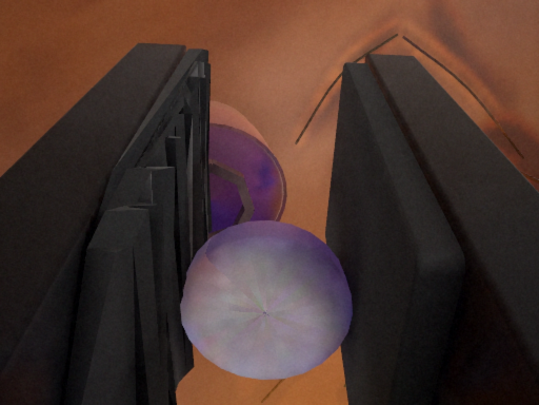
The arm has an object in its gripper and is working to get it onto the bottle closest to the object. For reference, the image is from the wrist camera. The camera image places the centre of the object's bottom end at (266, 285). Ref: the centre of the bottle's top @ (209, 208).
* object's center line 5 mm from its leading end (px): (266, 303)
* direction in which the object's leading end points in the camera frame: [0.00, -0.23, 0.97]
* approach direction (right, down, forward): [-0.11, -0.26, 0.96]
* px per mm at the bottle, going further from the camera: 6.4
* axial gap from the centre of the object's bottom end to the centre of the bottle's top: 0.023 m
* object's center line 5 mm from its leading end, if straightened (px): (271, 305)
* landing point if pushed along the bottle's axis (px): (250, 224)
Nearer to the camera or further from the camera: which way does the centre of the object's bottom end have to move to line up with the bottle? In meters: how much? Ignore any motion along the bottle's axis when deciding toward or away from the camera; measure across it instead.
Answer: 0.003 m nearer
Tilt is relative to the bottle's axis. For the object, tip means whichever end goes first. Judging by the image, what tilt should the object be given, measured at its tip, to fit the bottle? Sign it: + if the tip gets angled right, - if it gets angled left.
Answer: -6°
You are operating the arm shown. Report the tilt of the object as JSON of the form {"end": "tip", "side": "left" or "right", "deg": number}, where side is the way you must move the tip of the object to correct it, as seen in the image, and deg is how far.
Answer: {"end": "tip", "side": "left", "deg": 6}
